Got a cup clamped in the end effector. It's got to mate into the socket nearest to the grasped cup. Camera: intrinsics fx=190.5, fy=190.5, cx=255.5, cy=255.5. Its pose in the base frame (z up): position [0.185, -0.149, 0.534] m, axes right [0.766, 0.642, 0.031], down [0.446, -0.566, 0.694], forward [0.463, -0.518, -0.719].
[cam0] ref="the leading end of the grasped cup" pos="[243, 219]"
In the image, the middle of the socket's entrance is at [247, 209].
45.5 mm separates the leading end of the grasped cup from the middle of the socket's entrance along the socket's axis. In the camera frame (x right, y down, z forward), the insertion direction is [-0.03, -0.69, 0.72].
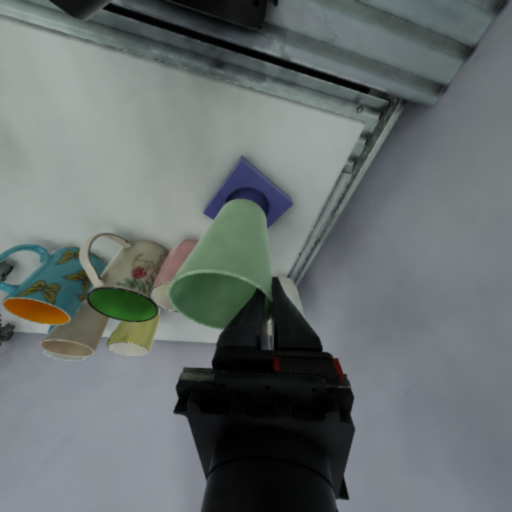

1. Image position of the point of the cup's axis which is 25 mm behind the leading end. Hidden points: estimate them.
[240, 230]

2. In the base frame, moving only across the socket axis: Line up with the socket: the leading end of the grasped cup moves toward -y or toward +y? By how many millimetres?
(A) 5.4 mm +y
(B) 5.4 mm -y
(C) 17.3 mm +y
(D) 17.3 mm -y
B

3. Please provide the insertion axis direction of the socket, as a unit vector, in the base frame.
[0.00, 0.00, -1.00]

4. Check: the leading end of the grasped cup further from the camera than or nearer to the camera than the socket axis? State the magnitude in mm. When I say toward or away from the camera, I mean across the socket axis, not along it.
10.7 mm nearer

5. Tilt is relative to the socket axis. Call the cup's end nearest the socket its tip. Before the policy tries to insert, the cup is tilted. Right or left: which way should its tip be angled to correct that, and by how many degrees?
Left, 7 degrees

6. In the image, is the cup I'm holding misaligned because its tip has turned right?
Yes

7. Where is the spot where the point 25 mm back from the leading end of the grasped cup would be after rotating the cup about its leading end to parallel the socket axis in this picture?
[242, 230]

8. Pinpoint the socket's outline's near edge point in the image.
[247, 187]

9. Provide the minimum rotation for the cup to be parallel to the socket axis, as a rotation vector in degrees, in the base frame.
[-5, 6, 0]

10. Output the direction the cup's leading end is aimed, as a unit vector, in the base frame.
[0.10, 0.08, -0.99]

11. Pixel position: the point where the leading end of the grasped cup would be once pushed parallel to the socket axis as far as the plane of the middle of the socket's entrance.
[243, 202]
